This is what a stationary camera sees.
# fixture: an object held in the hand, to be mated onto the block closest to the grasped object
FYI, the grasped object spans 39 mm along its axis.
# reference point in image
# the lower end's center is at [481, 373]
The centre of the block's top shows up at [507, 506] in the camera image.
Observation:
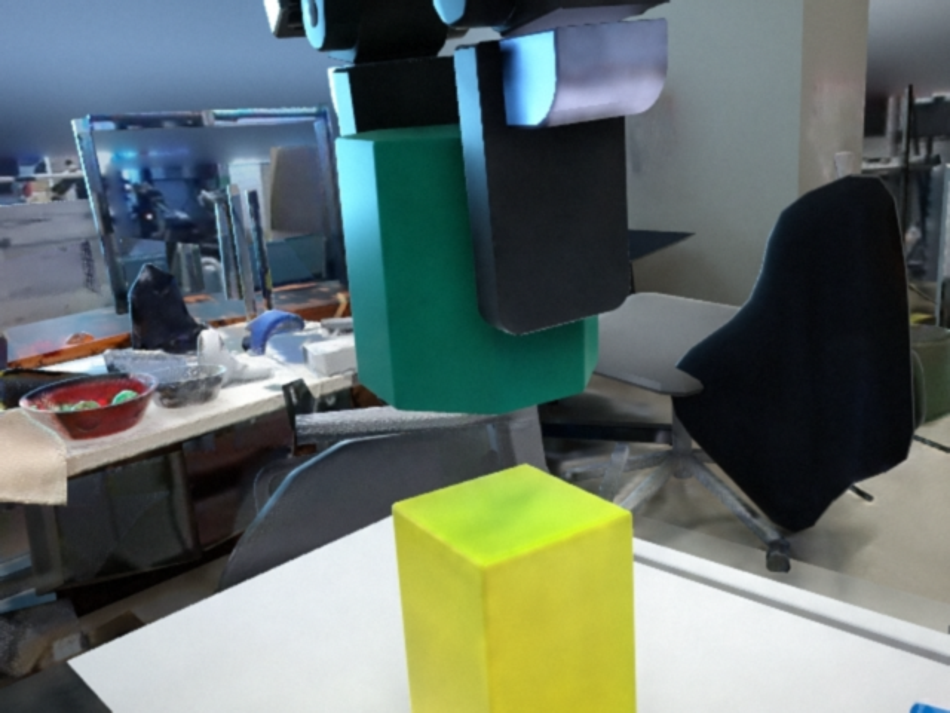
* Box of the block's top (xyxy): [388, 461, 636, 566]
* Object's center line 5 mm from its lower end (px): [479, 344]
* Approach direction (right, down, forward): [0.07, 0.97, 0.23]
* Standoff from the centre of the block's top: 21.7 mm
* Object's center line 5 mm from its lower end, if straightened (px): [479, 343]
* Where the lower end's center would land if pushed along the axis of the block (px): [489, 494]
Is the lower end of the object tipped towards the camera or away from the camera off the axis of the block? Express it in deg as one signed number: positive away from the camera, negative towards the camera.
4
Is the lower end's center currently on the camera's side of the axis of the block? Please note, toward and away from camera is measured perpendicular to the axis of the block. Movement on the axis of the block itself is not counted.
No
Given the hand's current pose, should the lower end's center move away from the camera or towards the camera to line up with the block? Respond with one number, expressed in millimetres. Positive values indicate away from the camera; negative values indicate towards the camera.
-5.6
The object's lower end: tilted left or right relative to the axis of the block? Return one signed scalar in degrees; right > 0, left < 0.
-1
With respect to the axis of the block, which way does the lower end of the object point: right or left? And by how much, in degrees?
1° left
